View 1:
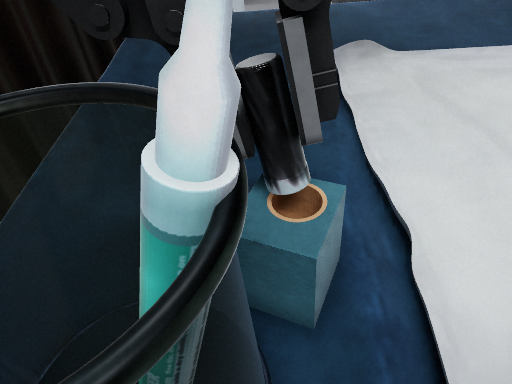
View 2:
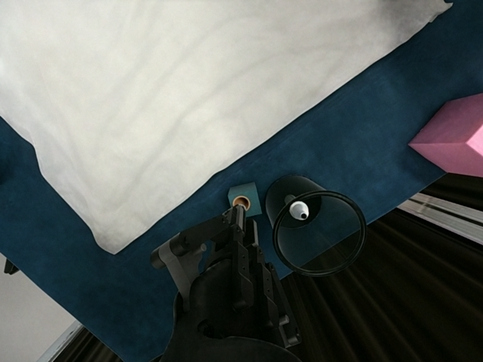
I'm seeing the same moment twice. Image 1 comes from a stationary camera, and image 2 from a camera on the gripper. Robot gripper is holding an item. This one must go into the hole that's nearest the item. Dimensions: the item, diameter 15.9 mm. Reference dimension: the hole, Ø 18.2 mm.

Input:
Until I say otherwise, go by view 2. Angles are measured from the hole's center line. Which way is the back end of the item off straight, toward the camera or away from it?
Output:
Away from the camera, by 14°.
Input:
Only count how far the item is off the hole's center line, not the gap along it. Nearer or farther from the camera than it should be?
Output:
farther
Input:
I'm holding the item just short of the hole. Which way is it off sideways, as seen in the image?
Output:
Left.
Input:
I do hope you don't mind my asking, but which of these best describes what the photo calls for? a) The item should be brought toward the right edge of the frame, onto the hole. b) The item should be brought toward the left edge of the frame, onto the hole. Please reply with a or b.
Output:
a
